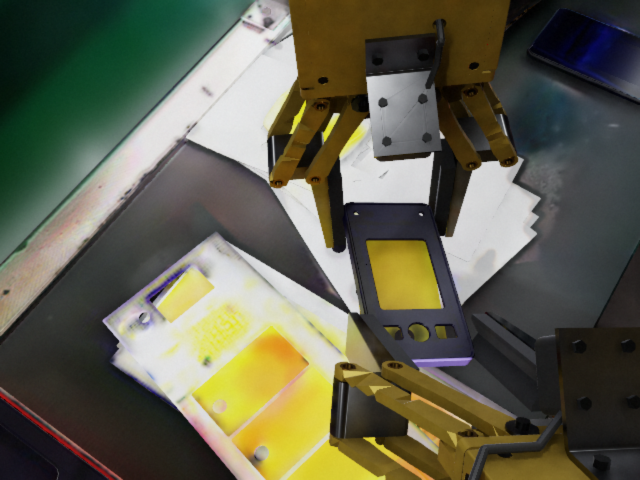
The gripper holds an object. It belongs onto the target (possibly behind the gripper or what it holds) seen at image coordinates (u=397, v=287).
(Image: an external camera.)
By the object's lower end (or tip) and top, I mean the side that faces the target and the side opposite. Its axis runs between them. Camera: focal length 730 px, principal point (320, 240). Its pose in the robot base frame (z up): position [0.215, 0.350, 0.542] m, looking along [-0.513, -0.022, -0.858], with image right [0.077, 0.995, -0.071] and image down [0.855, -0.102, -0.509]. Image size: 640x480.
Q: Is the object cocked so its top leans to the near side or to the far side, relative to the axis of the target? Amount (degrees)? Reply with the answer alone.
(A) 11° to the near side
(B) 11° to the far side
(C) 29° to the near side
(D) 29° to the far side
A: B

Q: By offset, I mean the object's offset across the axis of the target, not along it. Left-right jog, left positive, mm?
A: 2.6 mm

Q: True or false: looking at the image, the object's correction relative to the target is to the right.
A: False

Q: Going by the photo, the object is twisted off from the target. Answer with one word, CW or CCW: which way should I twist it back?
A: CW

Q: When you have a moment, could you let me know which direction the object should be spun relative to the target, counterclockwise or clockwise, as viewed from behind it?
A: Clockwise

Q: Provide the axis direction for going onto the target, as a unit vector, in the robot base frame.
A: [0.00, 0.00, -1.00]

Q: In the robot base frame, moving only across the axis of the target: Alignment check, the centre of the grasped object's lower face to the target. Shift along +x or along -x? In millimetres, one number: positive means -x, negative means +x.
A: +7.5

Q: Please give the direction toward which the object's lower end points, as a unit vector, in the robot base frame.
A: [0.14, -0.25, -0.96]

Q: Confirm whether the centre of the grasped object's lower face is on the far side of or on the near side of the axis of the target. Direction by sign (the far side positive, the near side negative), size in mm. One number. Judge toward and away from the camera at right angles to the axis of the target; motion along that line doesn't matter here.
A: -7.1

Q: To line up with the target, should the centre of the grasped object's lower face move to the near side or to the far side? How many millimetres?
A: 7.1 mm to the far side

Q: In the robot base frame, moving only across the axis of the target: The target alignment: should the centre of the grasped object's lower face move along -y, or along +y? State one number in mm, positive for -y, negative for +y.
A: +1.3

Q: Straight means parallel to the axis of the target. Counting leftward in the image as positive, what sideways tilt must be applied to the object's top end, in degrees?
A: 13°

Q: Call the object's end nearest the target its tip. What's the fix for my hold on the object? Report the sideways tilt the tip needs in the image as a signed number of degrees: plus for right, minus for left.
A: 13°

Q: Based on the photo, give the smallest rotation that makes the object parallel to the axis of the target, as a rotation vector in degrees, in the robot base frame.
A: [14, 8, 0]

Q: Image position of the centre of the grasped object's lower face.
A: (402, 281)

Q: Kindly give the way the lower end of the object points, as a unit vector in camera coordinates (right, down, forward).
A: [-0.17, 0.64, 0.75]

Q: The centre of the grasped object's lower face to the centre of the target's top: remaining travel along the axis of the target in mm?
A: 21.5 mm

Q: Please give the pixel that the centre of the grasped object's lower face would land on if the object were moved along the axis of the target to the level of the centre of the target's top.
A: (401, 299)
